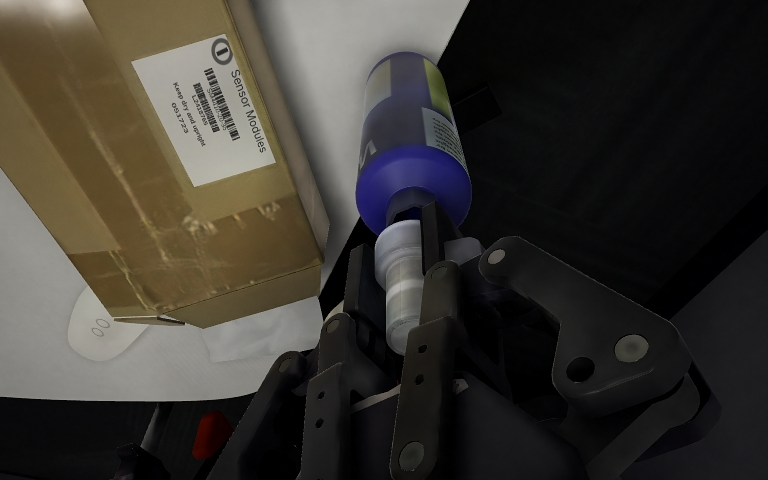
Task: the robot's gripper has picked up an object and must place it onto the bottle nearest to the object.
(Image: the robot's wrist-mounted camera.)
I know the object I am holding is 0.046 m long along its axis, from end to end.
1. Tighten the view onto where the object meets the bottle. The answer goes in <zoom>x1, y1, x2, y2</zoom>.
<zoom>310, 120, 510, 320</zoom>
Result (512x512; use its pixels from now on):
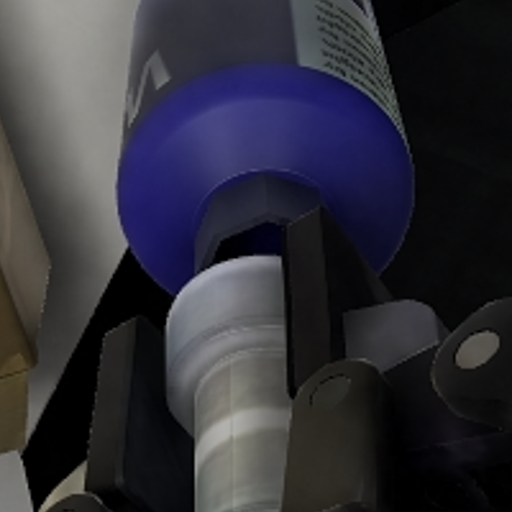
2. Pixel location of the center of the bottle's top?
(269, 276)
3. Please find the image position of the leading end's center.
(261, 331)
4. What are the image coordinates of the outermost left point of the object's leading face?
(166, 336)
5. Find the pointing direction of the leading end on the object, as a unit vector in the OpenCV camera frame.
[0.01, -0.61, 0.79]
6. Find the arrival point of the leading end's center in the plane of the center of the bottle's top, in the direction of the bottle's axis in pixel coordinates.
(259, 288)
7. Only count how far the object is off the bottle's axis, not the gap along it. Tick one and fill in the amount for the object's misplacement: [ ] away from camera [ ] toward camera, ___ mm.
Away from camera, 2.1 mm
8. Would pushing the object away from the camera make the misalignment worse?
Yes
